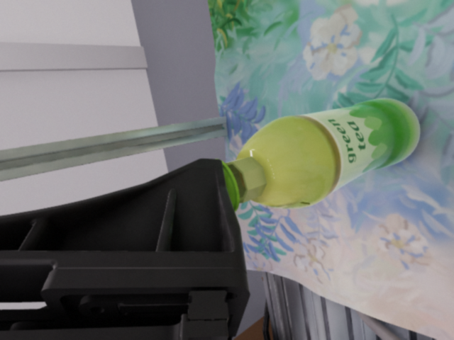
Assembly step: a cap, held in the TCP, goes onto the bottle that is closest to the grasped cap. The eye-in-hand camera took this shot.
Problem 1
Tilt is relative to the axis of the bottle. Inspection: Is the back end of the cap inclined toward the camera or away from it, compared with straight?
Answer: The back end is inclined 5° away from the camera.
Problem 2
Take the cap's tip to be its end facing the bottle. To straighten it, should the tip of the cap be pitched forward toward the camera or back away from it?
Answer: The tip should be pitched back away from the camera.
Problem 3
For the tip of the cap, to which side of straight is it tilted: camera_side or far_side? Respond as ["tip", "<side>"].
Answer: ["tip", "camera_side"]
